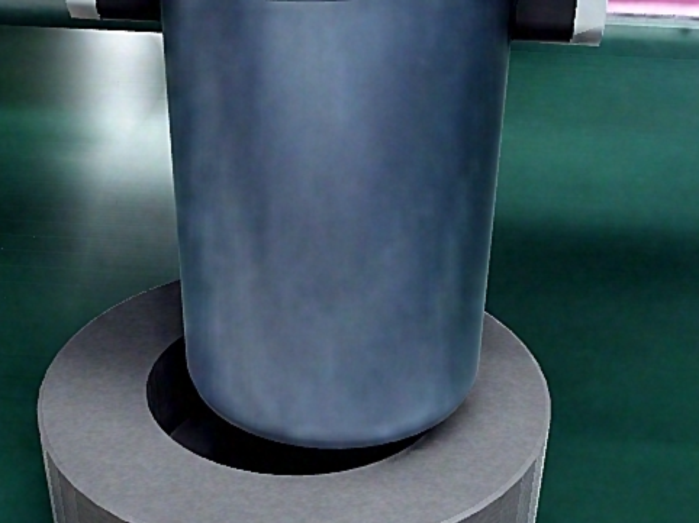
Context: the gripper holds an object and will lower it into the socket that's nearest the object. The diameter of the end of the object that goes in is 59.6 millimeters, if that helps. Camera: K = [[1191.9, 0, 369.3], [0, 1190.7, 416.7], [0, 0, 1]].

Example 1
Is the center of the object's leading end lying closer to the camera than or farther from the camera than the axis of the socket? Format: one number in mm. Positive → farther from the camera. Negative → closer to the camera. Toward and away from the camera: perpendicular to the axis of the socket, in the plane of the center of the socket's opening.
-1.2

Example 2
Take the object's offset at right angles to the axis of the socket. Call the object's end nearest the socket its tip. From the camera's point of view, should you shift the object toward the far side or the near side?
The far side

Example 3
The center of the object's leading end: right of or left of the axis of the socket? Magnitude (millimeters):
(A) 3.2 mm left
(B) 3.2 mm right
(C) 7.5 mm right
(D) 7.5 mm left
C

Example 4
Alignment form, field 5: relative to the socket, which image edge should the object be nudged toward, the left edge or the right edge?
Left edge

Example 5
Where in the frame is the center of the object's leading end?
(333, 368)

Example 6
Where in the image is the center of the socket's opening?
(297, 382)

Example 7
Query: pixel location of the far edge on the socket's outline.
(299, 306)

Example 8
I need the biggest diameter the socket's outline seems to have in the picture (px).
299 px

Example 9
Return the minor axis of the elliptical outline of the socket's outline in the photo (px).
168 px

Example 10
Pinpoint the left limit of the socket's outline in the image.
(146, 381)

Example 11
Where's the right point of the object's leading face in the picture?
(472, 369)

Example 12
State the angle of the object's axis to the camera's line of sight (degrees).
56 deg

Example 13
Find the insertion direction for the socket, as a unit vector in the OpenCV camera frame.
[-0.03, 0.81, 0.58]

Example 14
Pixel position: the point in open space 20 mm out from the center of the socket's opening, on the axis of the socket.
(296, 299)

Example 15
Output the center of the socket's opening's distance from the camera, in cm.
25.0 cm

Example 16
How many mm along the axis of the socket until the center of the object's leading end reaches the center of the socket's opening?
4.4 mm

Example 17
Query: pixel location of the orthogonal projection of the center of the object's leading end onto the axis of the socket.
(297, 365)

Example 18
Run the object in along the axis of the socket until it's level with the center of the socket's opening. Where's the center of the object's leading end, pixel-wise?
(332, 385)

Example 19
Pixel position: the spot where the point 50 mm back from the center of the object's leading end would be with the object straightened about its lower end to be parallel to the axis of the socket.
(336, 139)

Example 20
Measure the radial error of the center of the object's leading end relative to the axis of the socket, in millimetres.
7.6 mm
